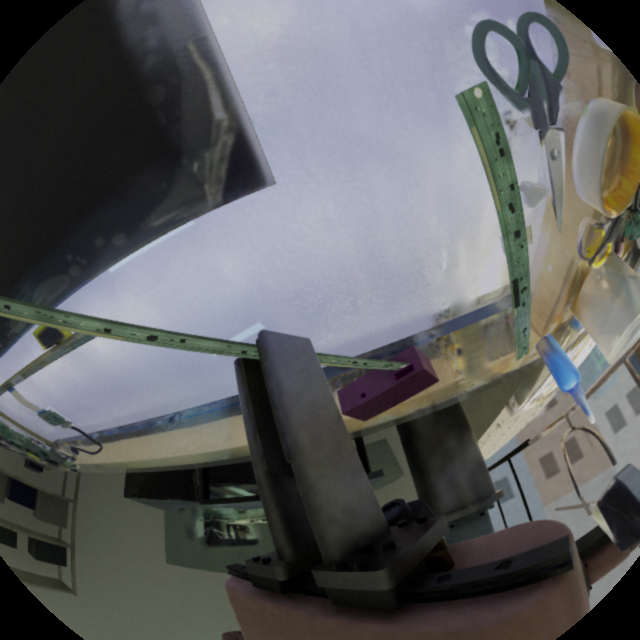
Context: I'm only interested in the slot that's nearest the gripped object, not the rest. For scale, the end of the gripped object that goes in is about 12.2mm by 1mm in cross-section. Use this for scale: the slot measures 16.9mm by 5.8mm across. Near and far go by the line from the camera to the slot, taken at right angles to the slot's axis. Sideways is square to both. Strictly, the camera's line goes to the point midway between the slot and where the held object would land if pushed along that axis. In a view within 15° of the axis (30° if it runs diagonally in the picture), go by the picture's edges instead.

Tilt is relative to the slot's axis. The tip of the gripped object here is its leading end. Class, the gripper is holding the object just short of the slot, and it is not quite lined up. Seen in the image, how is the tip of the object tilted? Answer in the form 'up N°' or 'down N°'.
up 14°

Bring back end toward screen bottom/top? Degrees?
Toward screen top, 14°

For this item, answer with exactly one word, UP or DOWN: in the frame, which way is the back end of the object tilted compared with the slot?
DOWN

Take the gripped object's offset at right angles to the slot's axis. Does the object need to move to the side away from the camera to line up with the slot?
No

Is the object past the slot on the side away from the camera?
Yes

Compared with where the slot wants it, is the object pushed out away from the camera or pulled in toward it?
Pushed out

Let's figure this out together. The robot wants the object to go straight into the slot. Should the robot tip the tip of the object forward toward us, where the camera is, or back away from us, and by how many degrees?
Forward toward us, 8 degrees.

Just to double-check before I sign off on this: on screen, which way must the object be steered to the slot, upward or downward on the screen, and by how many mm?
Downward, 3.2 mm

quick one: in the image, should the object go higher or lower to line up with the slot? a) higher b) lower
b

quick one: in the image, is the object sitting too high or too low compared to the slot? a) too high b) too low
a

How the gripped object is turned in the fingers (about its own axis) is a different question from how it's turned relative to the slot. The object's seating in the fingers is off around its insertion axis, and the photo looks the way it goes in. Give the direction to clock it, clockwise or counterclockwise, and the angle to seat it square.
counterclockwise, 10°

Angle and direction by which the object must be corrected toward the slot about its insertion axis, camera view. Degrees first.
11° counterclockwise

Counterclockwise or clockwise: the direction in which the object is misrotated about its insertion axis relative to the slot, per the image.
clockwise
